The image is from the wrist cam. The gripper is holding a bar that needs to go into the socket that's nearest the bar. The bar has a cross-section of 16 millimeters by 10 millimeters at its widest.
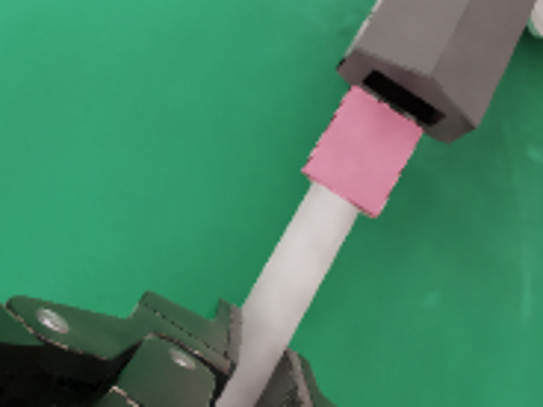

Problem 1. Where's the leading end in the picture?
(385, 108)
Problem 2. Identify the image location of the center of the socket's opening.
(402, 98)
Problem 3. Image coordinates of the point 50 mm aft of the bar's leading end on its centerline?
(237, 374)
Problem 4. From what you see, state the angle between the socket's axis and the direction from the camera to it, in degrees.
70°
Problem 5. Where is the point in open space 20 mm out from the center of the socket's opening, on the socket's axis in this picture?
(352, 192)
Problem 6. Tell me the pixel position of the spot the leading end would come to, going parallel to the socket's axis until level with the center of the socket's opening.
(394, 92)
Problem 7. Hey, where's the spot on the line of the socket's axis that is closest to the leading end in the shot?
(394, 115)
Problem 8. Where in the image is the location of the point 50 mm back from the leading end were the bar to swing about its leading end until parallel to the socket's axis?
(237, 378)
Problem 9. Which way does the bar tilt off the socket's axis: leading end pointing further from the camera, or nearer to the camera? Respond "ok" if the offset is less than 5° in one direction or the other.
Nearer
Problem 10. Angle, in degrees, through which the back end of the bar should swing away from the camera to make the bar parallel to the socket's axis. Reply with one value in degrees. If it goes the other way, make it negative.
-10
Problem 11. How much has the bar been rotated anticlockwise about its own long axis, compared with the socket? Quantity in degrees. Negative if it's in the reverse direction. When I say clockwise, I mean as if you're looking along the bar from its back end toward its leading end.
4
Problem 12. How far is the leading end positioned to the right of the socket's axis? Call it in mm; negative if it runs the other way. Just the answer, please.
-2.1
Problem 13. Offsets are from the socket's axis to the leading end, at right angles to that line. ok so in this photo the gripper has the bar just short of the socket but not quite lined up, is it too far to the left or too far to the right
too far to the left
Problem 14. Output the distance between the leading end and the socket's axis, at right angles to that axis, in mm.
2.2 mm
